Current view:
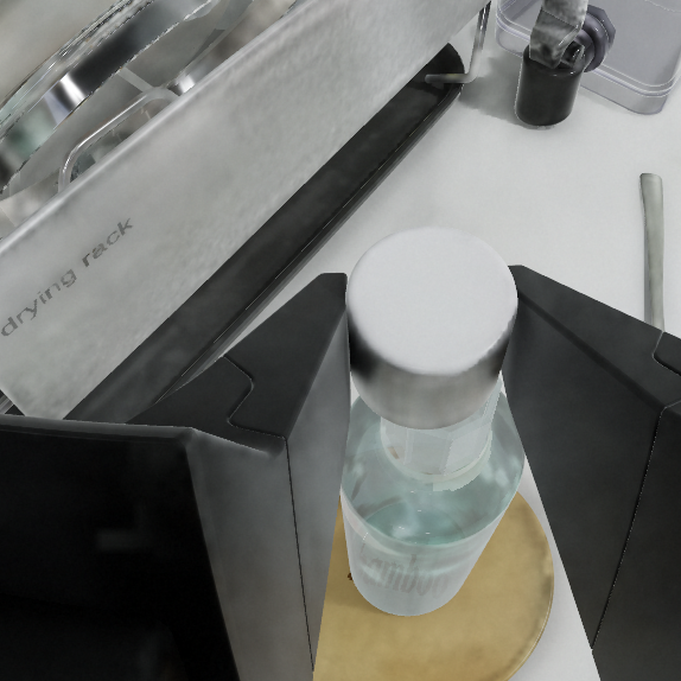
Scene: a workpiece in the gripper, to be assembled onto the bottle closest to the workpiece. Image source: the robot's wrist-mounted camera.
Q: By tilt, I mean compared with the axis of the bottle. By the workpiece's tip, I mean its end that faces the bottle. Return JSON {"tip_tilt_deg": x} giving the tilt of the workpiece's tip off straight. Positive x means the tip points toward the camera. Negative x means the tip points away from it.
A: {"tip_tilt_deg": -3}

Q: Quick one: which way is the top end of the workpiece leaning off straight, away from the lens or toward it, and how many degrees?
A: Toward the lens, 3°

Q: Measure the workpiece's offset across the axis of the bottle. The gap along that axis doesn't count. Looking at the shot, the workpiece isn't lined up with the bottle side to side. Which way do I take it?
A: Right

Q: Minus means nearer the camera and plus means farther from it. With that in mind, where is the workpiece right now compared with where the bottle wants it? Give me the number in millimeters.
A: +2.4 mm

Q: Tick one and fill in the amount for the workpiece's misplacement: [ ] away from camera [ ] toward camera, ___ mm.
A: Away from camera, 2.4 mm

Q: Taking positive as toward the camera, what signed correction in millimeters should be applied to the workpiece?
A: +2.4 mm
